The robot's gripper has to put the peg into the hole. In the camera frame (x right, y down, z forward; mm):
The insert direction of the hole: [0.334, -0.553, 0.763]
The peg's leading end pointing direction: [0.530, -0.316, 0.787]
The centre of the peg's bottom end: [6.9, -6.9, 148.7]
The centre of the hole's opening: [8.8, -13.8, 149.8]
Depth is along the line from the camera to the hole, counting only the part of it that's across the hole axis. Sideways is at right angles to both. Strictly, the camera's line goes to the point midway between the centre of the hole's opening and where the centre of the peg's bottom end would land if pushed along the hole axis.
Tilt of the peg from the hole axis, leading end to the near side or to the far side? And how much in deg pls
6° to the far side
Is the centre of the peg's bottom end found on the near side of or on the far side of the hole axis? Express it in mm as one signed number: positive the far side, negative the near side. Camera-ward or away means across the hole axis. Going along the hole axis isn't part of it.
4.6
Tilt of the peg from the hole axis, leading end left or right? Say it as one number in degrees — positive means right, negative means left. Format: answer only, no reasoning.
17
